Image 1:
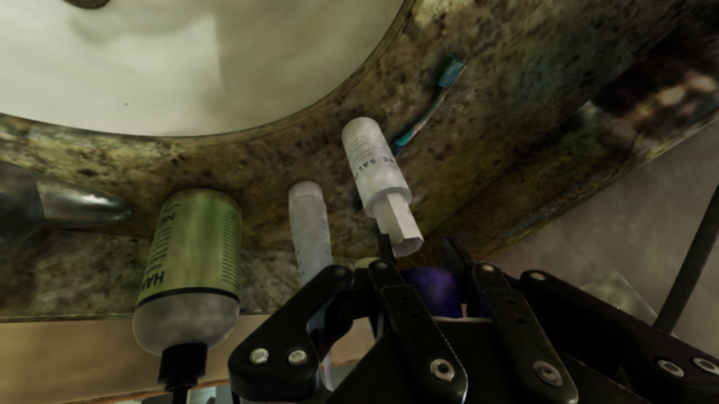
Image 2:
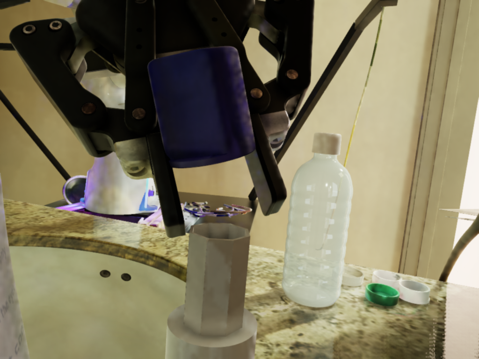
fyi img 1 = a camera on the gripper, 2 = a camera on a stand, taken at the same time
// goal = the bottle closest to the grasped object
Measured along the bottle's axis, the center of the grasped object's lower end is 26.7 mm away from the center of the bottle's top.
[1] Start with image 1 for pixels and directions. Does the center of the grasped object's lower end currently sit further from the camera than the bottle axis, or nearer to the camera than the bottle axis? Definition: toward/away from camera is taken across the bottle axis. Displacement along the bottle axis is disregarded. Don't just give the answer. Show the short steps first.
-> Image 1: leading end at (421, 280), bottle at (406, 247)
Image 2: leading end at (212, 156), bottle at (219, 230)
Let g be the gap along the axis, d the offset away from image 1's camera, and s the offset to the right in image 1
s ≈ 1.2 mm
In image 1 it looks 18.6 mm out along the axis: 0.9 g + 0.44 d = 18.6
In image 2 it looks 28.8 mm out along the axis: 0.96 g - 0.24 d + 0.14 s = 28.8
Solving: g = 26.7 mm, d = -12.4 mm
Answer: nearer

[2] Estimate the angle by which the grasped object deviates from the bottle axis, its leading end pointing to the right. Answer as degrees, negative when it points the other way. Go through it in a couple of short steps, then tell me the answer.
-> Leading end at (421, 280)
10 mm back along its center line: (423, 299)
If it were straight, that would be at (429, 298)
The difference has a component of 5.4 px to the left
At about 1.98 px/mm, that's 5.4 / 1.98 = 2.7 mm
Its tail end leans asin(2.7 / 10) = 16° that way, so its leading end points to the right
Answer: 16
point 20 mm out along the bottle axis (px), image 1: (418, 277)
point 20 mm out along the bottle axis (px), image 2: (224, 178)
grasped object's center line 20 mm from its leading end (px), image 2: (202, 105)
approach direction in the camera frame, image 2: [-0.08, 0.99, 0.14]
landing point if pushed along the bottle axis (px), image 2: (207, 221)
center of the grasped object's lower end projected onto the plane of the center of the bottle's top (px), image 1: (404, 238)

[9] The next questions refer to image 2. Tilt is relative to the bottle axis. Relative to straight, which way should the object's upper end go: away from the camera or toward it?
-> Its upper end should go away from the camera.

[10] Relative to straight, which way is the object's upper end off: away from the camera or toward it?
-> Its upper end is off toward the camera.
